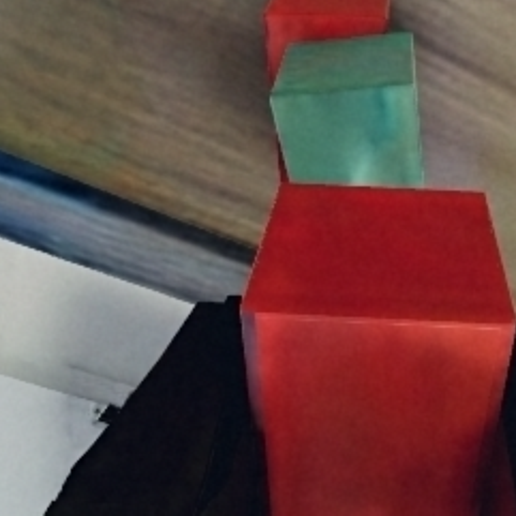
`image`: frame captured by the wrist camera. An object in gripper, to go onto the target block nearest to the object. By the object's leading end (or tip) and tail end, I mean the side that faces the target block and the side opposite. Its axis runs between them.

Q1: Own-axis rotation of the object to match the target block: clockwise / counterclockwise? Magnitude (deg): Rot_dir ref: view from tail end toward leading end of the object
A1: 8.7° counterclockwise
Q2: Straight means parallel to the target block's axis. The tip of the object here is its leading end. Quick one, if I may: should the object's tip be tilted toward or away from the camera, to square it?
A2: Toward
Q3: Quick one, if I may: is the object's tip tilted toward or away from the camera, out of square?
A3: Away
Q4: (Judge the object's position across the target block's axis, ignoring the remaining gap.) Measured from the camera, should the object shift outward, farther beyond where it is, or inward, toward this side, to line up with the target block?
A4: Outward
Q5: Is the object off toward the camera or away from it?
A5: toward
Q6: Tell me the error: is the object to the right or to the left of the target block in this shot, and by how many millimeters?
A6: To the right, 4.8 millimeters
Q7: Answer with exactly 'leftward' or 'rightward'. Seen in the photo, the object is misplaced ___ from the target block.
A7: rightward
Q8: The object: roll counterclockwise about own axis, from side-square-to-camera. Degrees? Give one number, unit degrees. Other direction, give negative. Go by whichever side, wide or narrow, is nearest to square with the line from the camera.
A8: -0.4
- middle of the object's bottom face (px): (375, 338)
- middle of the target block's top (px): (360, 207)
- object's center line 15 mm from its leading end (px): (373, 404)
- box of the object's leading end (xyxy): [279, 181, 485, 456]
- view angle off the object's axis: 41.5°
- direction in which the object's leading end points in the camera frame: [0.03, -0.49, 0.87]
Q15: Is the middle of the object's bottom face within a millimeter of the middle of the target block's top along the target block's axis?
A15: no
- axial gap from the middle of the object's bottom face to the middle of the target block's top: 41.6 mm
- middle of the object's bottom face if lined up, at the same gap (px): (347, 347)
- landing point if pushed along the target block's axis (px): (381, 198)
